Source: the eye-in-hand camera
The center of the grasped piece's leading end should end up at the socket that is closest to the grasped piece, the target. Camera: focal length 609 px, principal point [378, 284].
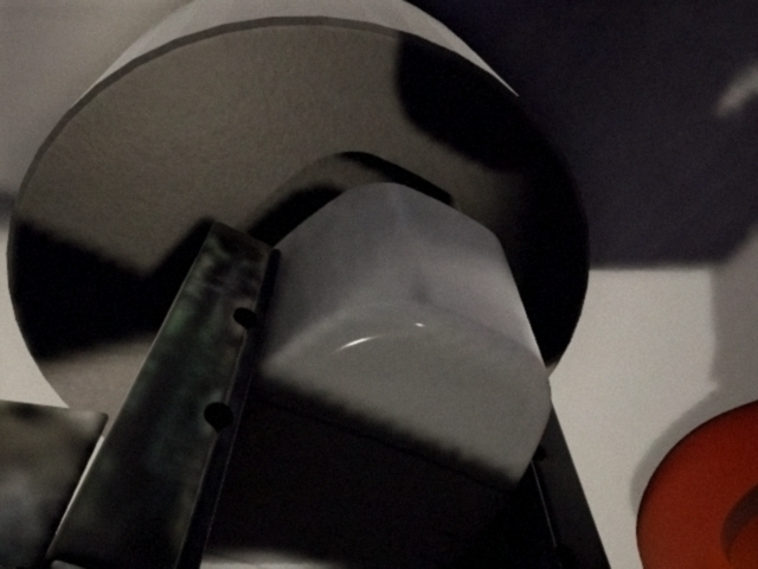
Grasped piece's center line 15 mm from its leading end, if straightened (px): [352, 449]
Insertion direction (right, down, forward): [-0.11, -0.55, 0.83]
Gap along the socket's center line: 9.3 mm

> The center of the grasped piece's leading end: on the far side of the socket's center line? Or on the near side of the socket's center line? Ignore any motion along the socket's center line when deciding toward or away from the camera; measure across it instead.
Near side

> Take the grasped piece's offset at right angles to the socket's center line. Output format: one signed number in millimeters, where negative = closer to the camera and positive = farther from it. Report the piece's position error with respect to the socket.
-1.5
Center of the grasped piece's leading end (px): [343, 353]

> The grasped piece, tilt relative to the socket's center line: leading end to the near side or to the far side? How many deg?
0 degrees

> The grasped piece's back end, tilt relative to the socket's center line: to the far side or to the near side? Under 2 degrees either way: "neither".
neither
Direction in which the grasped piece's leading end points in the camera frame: [-0.02, -0.55, 0.83]
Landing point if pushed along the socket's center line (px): [338, 309]
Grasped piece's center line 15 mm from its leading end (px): [338, 449]

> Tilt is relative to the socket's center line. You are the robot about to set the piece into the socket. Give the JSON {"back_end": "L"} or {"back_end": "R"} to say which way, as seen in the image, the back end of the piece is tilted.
{"back_end": "L"}
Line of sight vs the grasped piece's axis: 40 degrees
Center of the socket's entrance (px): [315, 319]
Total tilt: 5 degrees
